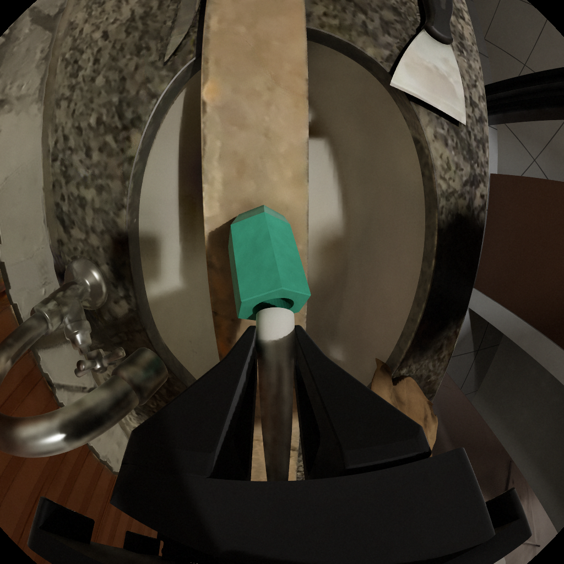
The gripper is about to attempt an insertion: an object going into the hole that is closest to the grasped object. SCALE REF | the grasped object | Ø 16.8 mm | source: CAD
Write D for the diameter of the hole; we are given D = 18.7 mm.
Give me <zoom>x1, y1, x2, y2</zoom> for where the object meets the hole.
<zoom>220, 290, 430, 500</zoom>
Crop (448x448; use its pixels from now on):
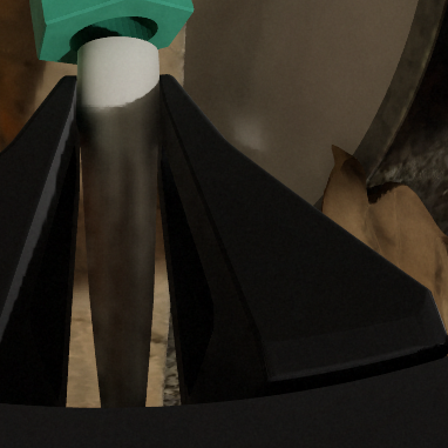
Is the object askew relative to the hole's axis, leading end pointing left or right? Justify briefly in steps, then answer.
Leading end at [117, 54]
50 mm back along its center line: [121, 303]
If it were straight, that would be at [171, 296]
The difference has a component of 49.6 px left
At about 5.47 px/mm, that's 49.6 / 5.47 = 9.1 mm
Its back end leans asin(9.1 / 50) = 10° that way, so its leading end points right
=> Right
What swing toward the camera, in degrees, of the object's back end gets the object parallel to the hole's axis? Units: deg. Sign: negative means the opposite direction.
-4
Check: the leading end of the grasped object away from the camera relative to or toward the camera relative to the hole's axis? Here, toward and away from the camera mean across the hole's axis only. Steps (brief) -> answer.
Leading end at [117, 54], hole at [113, 37]
Gap along the axis ≈ 3.1 mm
Pushed straight in, it lands at [115, 40]
Its miss has a component of 4.1 px away from the camera
Scale that way ≈ 1.81 px/mm
Offset = 4.1 / 1.81 = 2.3 mm
=> Away
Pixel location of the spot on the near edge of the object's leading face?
[114, 36]
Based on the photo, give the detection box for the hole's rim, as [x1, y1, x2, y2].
[69, 16, 157, 55]
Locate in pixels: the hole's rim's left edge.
[69, 46]
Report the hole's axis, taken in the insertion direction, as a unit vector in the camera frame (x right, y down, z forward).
[-0.21, -0.86, 0.46]
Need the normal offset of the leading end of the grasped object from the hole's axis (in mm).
2.2 mm
